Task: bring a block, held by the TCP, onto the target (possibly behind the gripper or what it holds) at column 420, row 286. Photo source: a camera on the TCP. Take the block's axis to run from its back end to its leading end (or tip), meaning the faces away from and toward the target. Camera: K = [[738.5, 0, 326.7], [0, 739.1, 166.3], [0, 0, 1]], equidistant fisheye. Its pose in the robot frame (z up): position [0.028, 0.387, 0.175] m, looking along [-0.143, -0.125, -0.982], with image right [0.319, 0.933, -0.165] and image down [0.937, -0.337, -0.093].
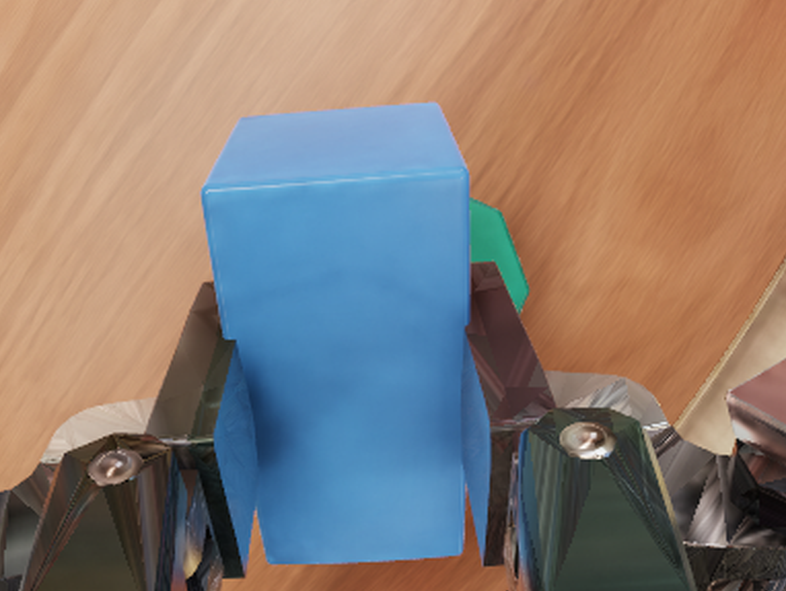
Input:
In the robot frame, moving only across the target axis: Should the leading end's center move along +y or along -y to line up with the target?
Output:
+y
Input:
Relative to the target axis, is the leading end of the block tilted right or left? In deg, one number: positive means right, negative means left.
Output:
-7
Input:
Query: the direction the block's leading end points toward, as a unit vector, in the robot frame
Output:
[-0.43, 0.01, -0.90]
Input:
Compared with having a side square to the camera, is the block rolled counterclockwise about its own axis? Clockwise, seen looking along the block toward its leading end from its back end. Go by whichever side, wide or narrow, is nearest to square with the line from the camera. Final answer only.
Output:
Yes
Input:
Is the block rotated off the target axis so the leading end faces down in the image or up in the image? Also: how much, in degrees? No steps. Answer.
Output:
Up, 24 degrees
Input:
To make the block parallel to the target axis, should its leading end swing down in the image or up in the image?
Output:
Down
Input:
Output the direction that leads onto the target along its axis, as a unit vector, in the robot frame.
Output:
[0.00, 0.00, -1.00]
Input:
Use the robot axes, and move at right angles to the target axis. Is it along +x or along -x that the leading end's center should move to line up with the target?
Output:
+x
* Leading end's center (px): (352, 293)
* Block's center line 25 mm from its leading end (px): (353, 387)
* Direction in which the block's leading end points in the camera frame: [0.03, -0.32, 0.95]
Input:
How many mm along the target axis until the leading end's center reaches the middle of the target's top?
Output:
Hard to tell from nearly end-on: probably 13 to 28 mm. A look from the side would help.
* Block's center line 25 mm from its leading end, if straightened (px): (325, 308)
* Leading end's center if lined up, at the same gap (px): (415, 295)
